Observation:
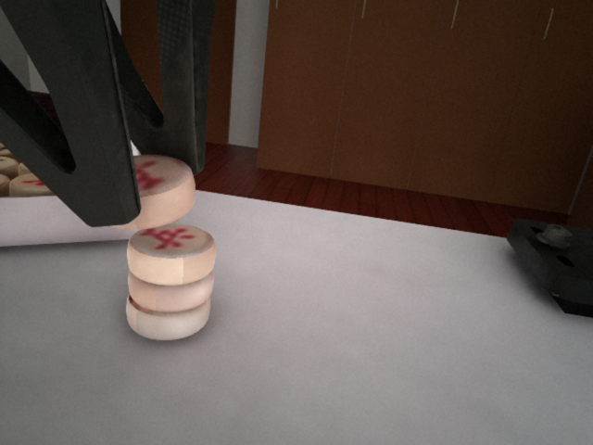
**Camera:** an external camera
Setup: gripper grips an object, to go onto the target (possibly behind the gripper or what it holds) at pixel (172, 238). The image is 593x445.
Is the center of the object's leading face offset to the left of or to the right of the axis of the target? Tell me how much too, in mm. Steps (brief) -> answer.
Bottom at [146, 206], target at [172, 238]
Gap along the axis ≈ 15.2 mm
Pushed straight on, it lands at [146, 256]
Its miss has a component of 25.8 px left
Scale that way ≈ 3.53 px/mm
Offset = 25.8 / 3.53 = 7.3 mm
So: Left, 7.3 mm
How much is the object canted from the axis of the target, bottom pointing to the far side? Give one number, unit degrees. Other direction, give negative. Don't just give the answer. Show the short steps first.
If it were straight, the object would be seen about 69° from end-on
It's seen about 61° from end-on
Its rear end leans 69 - 61 = 8° to the near side, so its bottom points to the far side
So: 8
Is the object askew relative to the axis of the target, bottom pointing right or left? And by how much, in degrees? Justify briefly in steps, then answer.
Bottom at [146, 206]
10 mm back along its center line: [140, 172]
If it were straight, that would be at [145, 170]
The difference has a component of 5.3 px left
At about 4.07 px/mm, that's 5.3 / 4.07 = 1.3 mm
Its rear end leans asin(1.3 / 10) = 7° that way, so its bottom points right
So: Right, 7°
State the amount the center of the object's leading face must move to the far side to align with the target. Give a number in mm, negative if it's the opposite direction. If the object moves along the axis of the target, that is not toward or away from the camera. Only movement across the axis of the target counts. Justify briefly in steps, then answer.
Bottom at [146, 206], target at [172, 238]
Gap along the axis ≈ 15.2 mm
Pushed straight on, it lands at [146, 256]
Its miss has a component of 18.2 px to the near side
Scale that way ≈ 1.47 px/mm
Offset = 18.2 / 1.47 = 12.4 mm
So: 12.4
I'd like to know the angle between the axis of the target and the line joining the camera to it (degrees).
65°
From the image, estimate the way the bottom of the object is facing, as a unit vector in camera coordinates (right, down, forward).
[-0.02, 0.85, 0.53]
